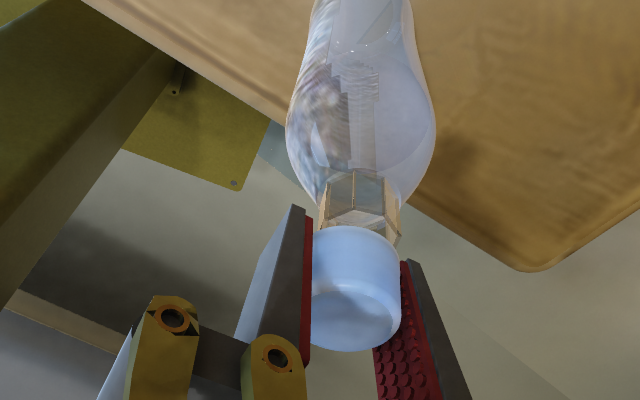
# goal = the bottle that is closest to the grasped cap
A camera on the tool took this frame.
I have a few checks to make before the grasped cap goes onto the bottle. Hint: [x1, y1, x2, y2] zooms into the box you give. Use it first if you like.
[230, 140, 420, 330]
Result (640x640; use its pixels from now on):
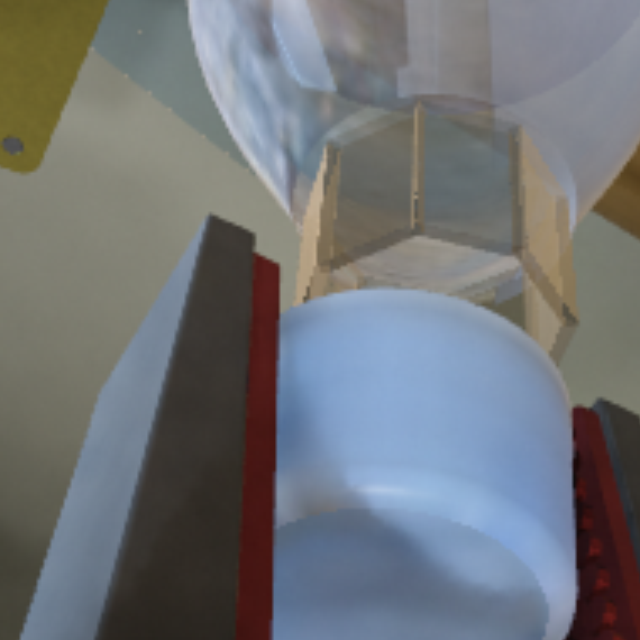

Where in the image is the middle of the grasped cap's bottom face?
(394, 410)

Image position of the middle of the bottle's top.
(432, 334)

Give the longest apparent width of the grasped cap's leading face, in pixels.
350

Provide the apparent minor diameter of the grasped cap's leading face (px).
241

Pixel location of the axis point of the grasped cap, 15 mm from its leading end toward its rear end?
(387, 540)

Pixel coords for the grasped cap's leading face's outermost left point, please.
(220, 402)

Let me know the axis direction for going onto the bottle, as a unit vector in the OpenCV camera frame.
[0.08, -0.62, 0.78]

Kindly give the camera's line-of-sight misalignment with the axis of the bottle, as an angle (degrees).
43

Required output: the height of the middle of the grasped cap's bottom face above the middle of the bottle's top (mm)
6.0

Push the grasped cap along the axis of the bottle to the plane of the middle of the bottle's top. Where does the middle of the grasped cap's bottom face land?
(396, 364)

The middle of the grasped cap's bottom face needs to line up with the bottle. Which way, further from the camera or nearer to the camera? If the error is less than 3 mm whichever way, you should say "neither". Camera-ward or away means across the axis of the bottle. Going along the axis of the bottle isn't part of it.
Nearer

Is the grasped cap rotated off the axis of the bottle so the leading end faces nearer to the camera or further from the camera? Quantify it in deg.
1° nearer

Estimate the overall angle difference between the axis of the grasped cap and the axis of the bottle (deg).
1
